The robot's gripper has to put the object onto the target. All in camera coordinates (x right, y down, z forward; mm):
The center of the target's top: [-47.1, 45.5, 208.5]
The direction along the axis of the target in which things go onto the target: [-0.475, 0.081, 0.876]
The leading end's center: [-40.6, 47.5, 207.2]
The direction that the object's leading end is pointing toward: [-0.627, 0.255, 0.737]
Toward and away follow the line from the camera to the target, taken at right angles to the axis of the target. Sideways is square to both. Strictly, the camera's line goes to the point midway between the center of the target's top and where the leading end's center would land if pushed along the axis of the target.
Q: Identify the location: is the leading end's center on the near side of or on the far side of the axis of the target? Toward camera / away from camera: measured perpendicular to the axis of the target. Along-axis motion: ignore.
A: Far side

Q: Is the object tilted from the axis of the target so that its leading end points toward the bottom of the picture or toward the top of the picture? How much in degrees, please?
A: Down, 14°

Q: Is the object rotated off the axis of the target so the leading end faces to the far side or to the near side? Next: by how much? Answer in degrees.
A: Near side, 6°
